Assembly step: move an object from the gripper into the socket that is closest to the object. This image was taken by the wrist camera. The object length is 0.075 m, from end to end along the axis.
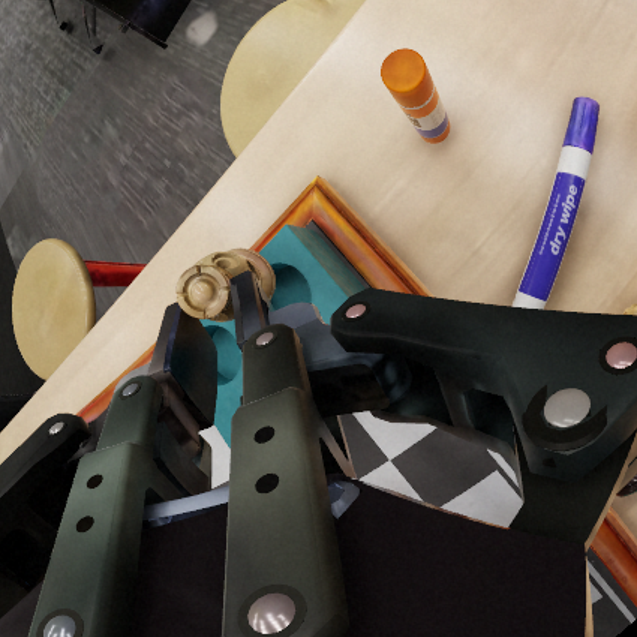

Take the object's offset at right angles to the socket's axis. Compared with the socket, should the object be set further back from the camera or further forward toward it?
Further forward
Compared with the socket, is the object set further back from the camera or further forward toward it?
Further back
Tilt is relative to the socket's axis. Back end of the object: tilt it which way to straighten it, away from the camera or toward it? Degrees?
Away from the camera, 24°
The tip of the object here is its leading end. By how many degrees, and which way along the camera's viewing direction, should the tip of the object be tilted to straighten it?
24° toward the camera
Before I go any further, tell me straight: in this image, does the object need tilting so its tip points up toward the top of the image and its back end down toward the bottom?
No
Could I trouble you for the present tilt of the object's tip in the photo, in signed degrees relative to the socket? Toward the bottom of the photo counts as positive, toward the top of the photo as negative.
-2°
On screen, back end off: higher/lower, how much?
Lower, 2°
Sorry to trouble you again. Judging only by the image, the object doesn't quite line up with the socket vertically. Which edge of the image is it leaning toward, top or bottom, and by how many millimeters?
Top, 7 mm
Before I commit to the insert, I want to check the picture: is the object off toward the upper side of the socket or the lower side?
It's off toward the upper side in the picture.
